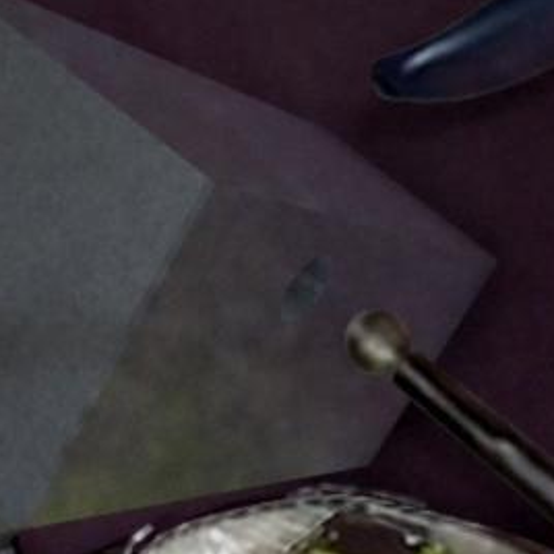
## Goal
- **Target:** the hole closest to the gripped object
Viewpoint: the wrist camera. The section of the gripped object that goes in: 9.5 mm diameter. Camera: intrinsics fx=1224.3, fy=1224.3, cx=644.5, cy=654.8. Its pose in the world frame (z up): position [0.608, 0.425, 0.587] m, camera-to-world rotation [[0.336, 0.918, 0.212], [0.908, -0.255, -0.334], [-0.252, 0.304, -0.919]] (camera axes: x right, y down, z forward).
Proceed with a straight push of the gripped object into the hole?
Not yet. Swing the gripped object's rear end 4.7 degrees closer to the camera, pivoting on its leading end. Shift the gripped object 2.9 mm closer to the camera. Then guide it straight in.
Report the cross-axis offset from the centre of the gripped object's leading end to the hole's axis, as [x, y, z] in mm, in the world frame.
[-0.4, 0.5, 2.8]
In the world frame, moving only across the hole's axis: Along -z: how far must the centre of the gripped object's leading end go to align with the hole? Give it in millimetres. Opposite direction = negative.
-2.8
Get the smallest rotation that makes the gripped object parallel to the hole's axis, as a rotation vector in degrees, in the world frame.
[2, -3, 3]
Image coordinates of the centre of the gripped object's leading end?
x=352, y=321
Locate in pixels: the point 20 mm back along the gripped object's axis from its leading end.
x=459, y=407
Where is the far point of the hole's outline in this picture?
x=319, y=298
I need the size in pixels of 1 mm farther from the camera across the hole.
2.9
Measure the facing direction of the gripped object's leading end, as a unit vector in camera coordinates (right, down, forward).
[-0.78, -0.62, -0.07]
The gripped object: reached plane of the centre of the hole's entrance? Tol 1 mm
no
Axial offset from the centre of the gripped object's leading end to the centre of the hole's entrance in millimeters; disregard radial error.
7.2 mm
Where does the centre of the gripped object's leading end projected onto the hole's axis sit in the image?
x=345, y=318
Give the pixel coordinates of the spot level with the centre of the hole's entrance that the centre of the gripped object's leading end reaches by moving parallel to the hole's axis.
x=314, y=292
